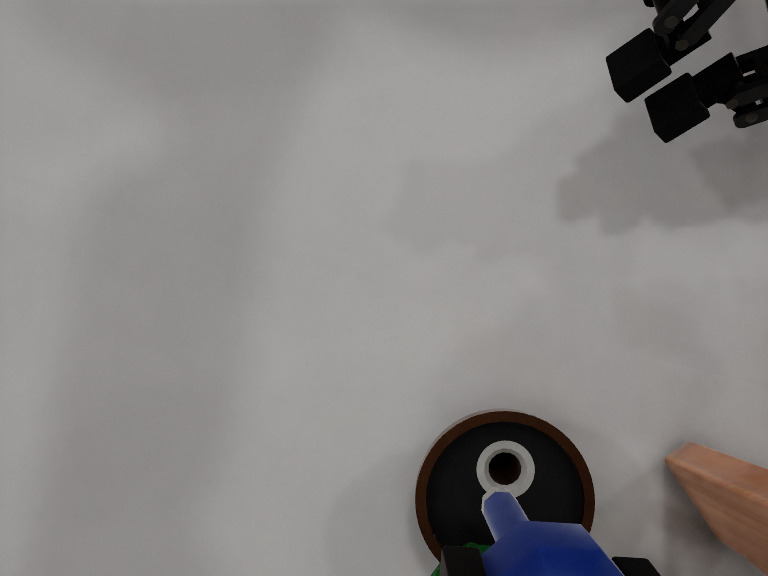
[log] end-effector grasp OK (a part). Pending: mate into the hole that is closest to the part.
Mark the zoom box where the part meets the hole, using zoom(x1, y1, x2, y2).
zoom(420, 400, 560, 540)
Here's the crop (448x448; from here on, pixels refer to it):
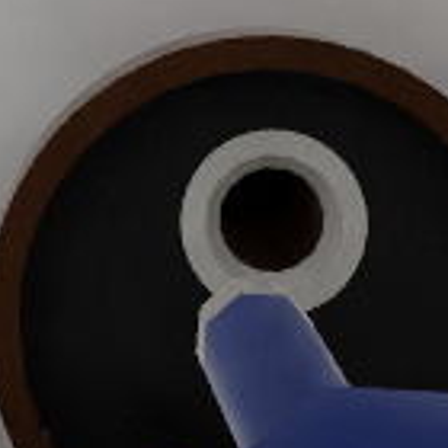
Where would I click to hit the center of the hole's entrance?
(273, 223)
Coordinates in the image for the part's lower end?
(246, 324)
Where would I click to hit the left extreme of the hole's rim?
(209, 223)
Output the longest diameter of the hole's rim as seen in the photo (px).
129
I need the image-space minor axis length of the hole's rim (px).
126
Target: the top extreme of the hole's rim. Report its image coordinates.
(273, 158)
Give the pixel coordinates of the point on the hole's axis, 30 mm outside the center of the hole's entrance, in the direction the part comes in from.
(303, 270)
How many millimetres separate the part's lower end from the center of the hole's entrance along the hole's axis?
Can't tell exactly when looking along the axis: roughly 57 to 92 mm. A look from the side would settle it.
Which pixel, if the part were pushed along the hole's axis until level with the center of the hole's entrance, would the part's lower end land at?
(190, 202)
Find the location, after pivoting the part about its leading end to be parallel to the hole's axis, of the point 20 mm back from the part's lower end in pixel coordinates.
(269, 372)
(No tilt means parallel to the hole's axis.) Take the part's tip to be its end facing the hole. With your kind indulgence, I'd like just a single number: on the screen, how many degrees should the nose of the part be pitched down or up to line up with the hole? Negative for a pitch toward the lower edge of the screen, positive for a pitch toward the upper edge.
-6°
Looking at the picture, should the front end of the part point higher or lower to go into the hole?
lower
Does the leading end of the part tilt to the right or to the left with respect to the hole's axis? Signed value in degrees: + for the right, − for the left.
-4
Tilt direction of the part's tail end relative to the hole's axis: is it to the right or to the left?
Right
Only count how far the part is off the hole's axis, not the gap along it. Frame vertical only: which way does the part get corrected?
Toward the bottom
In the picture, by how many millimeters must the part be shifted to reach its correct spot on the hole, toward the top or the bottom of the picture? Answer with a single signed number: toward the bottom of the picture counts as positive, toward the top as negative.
+2 mm
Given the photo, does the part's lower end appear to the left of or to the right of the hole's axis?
Left
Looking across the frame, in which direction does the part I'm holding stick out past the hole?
To the left.
